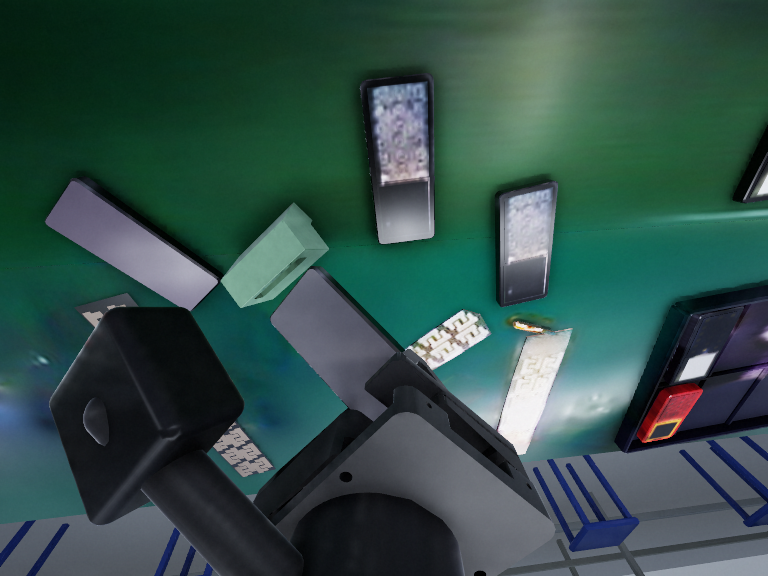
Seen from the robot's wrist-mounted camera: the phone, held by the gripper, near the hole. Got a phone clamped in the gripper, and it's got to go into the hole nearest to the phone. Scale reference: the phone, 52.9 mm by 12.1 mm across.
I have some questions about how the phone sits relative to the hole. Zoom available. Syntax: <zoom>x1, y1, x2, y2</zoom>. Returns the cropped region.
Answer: <zoom>190, 200, 460, 470</zoom>
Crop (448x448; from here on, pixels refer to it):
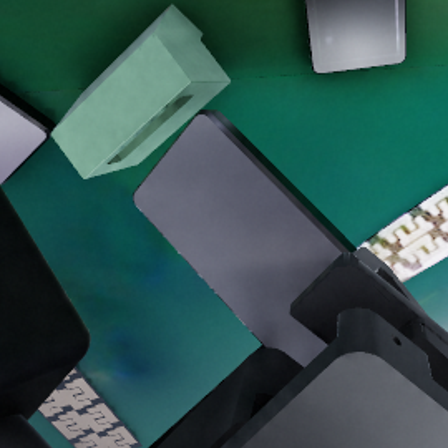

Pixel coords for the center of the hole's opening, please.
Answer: (149, 130)

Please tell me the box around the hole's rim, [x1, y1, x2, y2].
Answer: [104, 95, 195, 165]

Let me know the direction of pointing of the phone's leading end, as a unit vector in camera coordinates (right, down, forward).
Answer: [-0.71, -0.69, 0.17]

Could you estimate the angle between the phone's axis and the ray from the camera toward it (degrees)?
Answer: 69

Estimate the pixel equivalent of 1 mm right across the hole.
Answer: 2.2

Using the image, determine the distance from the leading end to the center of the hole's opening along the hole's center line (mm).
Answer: 20.8

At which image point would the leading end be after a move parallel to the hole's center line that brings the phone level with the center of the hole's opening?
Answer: (140, 112)

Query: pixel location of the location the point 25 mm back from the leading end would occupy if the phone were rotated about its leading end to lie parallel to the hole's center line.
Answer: (206, 199)

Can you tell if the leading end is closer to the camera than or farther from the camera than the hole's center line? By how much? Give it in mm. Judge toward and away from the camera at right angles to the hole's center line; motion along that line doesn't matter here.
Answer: Unclear from this view: probably between 40.0 mm closer and 27.0 mm closer. A closer look or another angle would help.

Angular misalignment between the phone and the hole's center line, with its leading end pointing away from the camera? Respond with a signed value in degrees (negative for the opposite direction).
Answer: 9

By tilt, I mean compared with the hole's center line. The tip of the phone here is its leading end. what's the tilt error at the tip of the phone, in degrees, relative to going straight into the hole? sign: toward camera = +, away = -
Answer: -9°

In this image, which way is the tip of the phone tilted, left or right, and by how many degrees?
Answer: Left, 6 degrees

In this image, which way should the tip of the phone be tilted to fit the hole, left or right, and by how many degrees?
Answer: Right, 6 degrees
